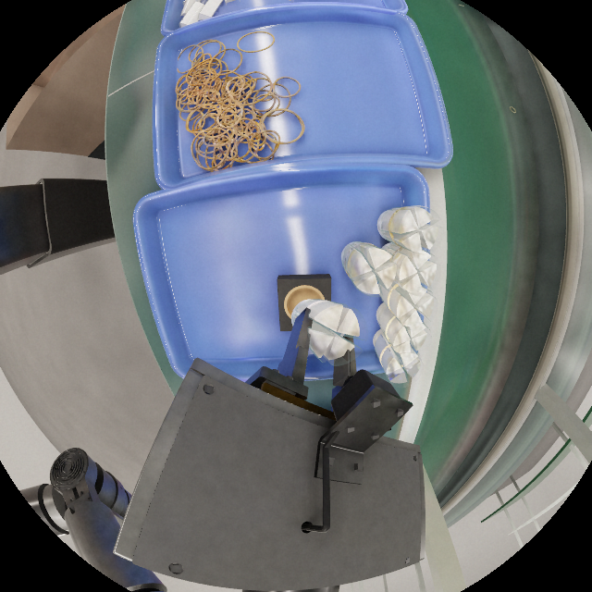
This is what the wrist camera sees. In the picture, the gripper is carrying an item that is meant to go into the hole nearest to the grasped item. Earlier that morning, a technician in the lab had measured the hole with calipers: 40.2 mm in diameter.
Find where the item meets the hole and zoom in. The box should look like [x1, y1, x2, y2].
[240, 270, 400, 430]
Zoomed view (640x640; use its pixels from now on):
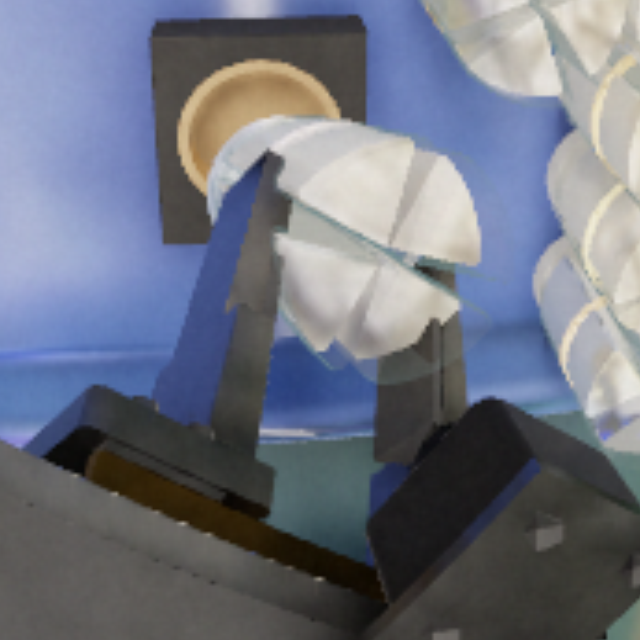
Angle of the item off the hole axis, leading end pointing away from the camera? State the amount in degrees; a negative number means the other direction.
14
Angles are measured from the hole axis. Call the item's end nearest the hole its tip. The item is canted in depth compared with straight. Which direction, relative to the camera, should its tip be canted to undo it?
Toward the camera
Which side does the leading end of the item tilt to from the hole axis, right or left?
Left
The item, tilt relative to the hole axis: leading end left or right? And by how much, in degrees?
15° left
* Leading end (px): (278, 189)
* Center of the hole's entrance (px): (260, 139)
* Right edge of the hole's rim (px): (332, 134)
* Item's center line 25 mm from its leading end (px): (310, 208)
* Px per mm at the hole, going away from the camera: 3.3
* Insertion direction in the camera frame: [0.01, -0.34, 0.94]
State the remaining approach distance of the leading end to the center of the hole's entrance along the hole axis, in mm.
Unclear from this far: about 23 to 50 mm. A closer look would help.
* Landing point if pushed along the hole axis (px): (273, 139)
